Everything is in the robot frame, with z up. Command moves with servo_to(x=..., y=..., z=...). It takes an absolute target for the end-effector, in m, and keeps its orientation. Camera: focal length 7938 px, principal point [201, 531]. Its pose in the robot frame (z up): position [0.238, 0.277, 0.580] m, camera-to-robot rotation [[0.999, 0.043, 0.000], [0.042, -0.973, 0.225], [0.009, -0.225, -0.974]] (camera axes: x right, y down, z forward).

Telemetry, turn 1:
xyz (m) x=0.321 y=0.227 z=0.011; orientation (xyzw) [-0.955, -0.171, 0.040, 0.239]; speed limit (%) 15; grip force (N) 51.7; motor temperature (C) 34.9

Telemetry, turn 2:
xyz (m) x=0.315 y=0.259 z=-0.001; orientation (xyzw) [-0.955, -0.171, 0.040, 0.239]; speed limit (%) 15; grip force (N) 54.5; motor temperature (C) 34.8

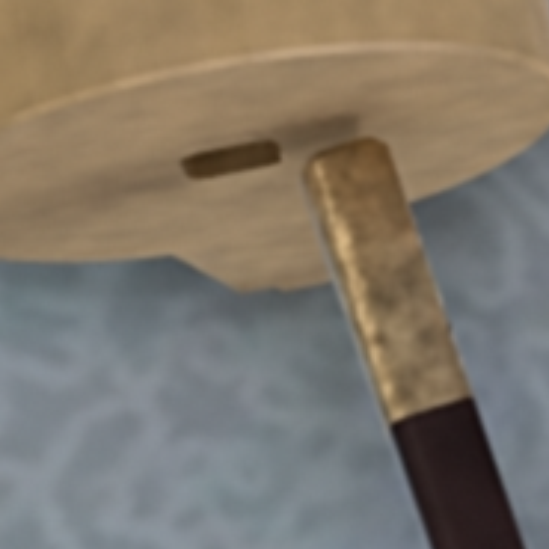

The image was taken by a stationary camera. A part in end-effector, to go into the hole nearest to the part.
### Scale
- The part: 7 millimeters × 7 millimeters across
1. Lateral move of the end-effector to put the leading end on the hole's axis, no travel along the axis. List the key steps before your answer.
Now at x=0.315 y=0.259 z=-0.001
Move by x=-0.008 y=-0.002 z=-0.006
x: 0.315 - 0.008 = 0.307
y: 0.259 - 0.002 = 0.257
z: -0.001 - 0.006 = -0.007
Answer: servo_to(x=0.307, y=0.257, z=-0.007)

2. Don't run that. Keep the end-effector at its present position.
servo_to(x=0.315, y=0.259, z=-0.001)

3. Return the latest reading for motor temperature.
34.8 C
